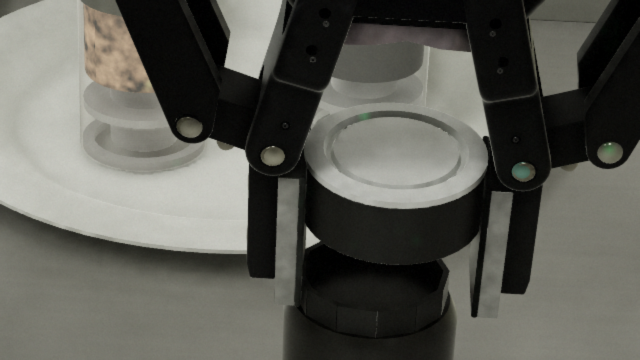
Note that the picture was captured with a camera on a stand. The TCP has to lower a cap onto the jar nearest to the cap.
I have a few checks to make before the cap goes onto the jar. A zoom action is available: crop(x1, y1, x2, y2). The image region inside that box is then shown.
crop(250, 50, 560, 360)
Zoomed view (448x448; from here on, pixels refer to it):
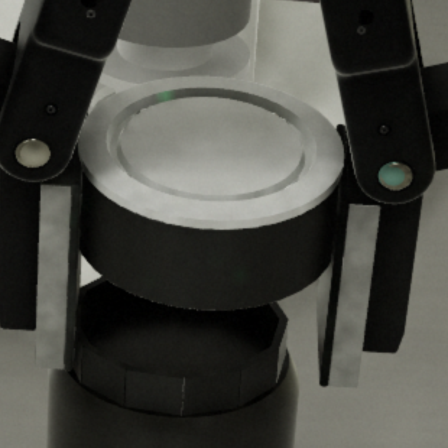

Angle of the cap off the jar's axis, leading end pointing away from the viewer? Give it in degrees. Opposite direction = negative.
5

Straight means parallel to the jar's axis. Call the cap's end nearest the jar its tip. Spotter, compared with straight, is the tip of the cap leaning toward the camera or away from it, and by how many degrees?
Away from the camera, 5°

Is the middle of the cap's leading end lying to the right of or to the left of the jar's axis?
Right
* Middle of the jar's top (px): (177, 317)
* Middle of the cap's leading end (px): (205, 233)
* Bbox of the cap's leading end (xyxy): [74, 161, 335, 311]
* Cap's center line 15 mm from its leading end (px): (210, 153)
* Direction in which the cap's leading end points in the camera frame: [-0.04, 0.83, 0.55]
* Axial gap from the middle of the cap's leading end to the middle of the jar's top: 15.9 mm
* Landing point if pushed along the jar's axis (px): (199, 319)
